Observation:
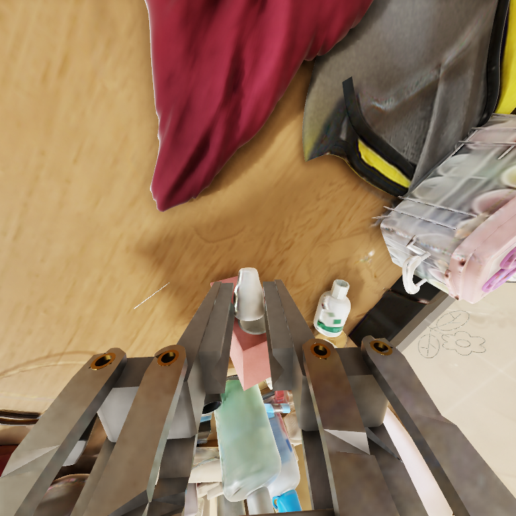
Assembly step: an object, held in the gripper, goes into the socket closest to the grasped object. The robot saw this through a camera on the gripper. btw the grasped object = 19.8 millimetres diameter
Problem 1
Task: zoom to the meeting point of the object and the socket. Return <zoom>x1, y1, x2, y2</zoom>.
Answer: <zoom>200, 230, 320, 350</zoom>
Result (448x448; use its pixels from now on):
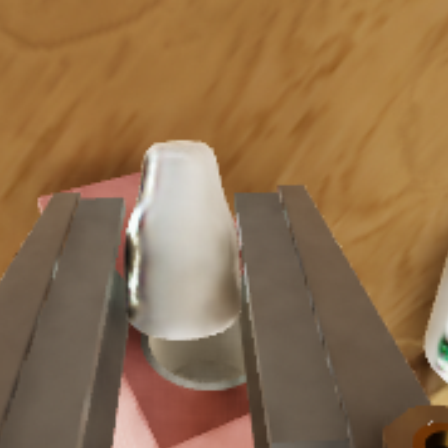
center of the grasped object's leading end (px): (183, 318)
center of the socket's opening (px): (208, 334)
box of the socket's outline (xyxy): [148, 292, 268, 382]
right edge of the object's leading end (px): (240, 317)
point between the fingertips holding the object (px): (182, 255)
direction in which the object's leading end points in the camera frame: [0.00, 0.99, 0.10]
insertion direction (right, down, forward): [-0.02, 0.88, 0.47]
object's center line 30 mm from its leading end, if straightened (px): (183, 172)
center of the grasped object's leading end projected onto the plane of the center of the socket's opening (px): (183, 335)
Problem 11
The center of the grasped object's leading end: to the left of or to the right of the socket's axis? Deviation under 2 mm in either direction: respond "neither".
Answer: left
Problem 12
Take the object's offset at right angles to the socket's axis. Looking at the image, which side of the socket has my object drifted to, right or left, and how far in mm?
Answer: Left, 4.4 mm
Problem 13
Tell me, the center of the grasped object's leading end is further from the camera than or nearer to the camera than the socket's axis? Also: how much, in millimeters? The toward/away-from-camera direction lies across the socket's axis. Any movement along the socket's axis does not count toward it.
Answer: nearer, 0.2 mm
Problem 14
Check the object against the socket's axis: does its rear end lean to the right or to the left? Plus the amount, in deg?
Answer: left, 1°
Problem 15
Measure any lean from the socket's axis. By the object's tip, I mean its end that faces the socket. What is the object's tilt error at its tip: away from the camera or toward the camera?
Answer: The tip is off by 22° toward the camera.
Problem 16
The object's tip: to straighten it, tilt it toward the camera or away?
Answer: Away, by 22°.
